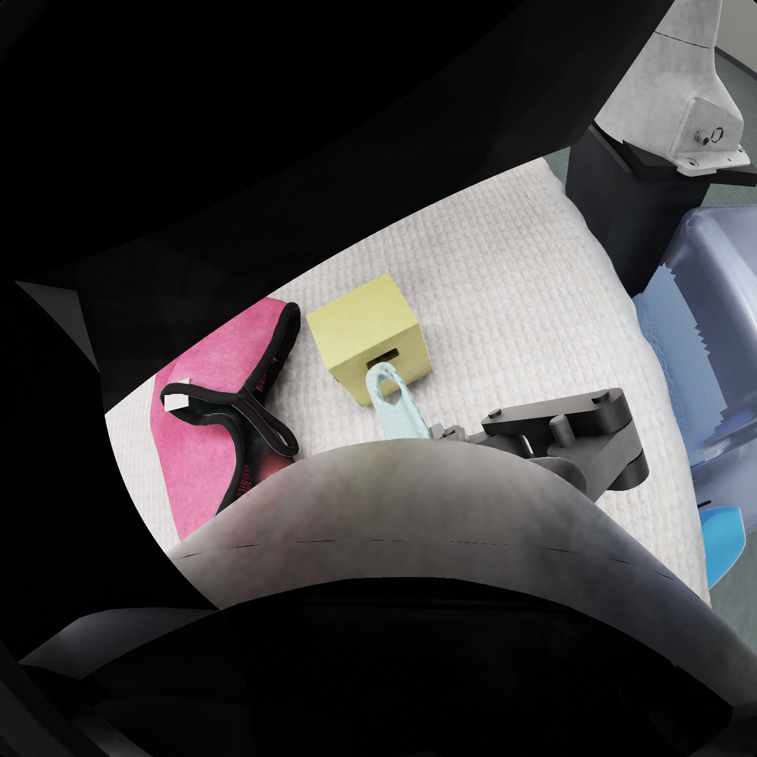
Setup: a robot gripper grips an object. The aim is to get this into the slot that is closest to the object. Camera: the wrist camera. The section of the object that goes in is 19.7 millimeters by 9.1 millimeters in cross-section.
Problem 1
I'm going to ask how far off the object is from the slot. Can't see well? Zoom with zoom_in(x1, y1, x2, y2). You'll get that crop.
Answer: zoom_in(310, 320, 430, 440)
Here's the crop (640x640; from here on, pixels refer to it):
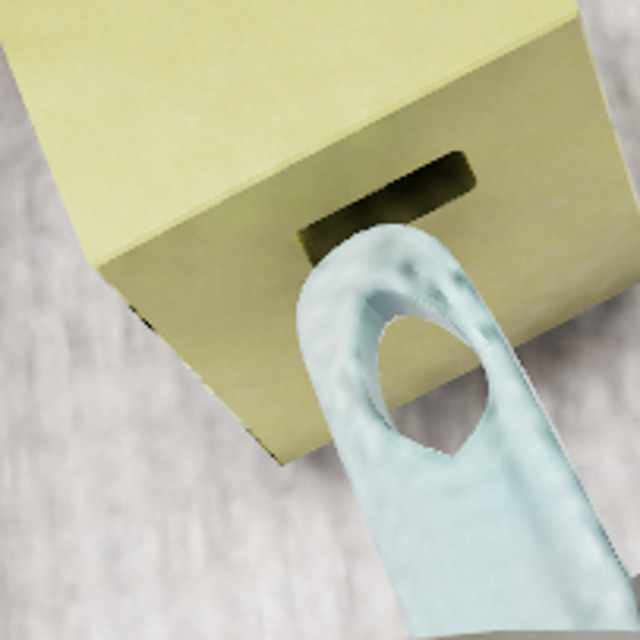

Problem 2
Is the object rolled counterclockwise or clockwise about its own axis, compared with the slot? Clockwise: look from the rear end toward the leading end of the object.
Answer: Counterclockwise

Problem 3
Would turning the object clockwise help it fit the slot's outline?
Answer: Yes.

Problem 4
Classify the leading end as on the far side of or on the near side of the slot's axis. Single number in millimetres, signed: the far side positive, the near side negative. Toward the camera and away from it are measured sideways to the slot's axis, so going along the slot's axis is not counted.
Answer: -5.9

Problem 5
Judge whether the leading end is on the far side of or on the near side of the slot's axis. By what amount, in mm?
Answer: Near side, 5.9 mm
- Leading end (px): (361,250)
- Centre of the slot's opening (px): (387,210)
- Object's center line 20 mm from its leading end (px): (435,409)
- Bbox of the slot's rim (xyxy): [290, 146, 480, 271]
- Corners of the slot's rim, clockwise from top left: (290,234), (461,146), (480,186), (315,271)
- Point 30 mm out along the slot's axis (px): (501,440)
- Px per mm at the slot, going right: 9.2
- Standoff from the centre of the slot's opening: 6.3 mm
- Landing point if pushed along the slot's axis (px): (338,204)
